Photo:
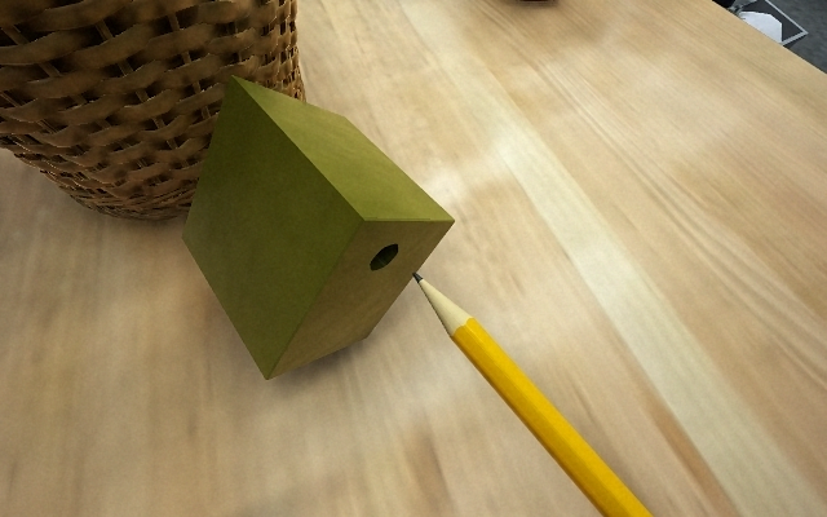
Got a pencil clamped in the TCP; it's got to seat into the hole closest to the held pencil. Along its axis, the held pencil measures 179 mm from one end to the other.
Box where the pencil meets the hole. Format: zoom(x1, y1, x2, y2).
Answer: zoom(310, 200, 490, 380)
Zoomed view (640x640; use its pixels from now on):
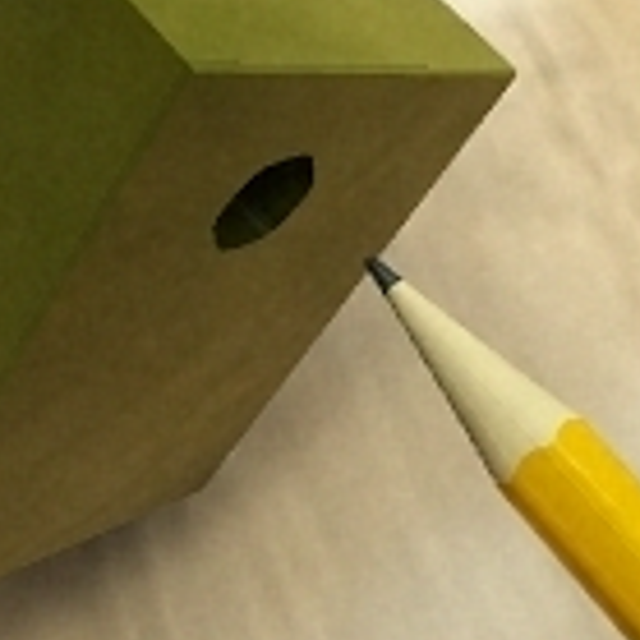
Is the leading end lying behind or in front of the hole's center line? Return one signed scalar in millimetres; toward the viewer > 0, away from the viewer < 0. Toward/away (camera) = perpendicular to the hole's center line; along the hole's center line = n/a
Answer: -4.9
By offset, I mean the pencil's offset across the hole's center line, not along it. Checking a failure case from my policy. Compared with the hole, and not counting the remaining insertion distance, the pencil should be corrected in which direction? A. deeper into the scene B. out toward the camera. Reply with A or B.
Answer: B
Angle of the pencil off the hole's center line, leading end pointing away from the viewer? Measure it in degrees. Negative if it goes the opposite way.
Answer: -4
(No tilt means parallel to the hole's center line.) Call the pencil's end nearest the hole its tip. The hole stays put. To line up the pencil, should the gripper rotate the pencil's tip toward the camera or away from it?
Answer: Rotate the tip 4° away from the camera.
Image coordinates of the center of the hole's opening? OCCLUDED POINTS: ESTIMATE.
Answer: (265, 203)
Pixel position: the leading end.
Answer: (366, 256)
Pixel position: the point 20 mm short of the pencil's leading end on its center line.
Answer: (557, 473)
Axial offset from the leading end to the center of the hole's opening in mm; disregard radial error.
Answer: 6.2 mm
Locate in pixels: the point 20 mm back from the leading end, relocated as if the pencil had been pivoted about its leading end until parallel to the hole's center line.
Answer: (560, 468)
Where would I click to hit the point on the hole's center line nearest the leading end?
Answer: (321, 265)
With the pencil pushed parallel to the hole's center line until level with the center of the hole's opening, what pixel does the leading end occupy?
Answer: (312, 197)
